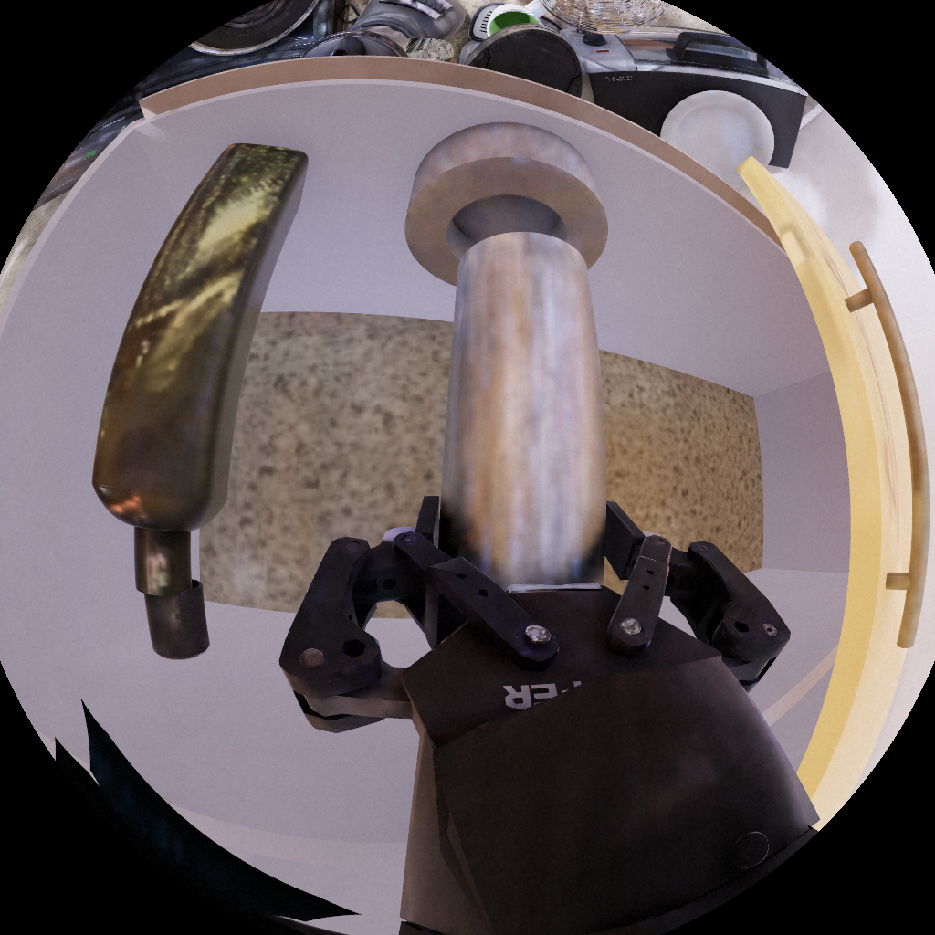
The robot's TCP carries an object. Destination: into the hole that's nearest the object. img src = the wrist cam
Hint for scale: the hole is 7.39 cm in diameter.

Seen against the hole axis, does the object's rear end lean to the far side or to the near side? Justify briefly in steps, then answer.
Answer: If it were straight, the object would be seen about 50° from end-on
It's seen about 54° from end-on
Its rear end leans 54 - 50 = 4° to the far side, so its leading end points to the near side
Final answer: Far side

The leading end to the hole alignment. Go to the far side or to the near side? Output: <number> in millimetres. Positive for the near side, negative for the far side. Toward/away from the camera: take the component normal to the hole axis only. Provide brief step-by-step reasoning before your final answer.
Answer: Leading end at (522, 272), hole at (506, 239)
Gap along the axis ≈ 33.8 mm
Pushed straight in, it lands at (519, 232)
Its miss has a component of 7.2 px to the near side
Scale that way ≈ 1.11 px/mm
Offset = 7.2 / 1.11 = 6.5 mm
Final answer: -6.5

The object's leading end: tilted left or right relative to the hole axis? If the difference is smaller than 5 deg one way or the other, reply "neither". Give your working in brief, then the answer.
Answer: Leading end at (522, 272)
50 mm back along its center line: (524, 353)
If it were straight, that would be at (526, 350)
The difference has a component of 1.4 px left
At about 2.03 px/mm, that's 1.4 / 2.03 = 0.7 mm
Its rear end leans asin(0.7 / 50) = 1° that way, so its leading end points right
Final answer: neither

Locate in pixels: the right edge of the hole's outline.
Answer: (567, 239)

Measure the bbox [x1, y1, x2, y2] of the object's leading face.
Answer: [458, 230, 586, 304]

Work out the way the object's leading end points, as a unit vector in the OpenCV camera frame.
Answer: [0.03, -1.00, 0.07]
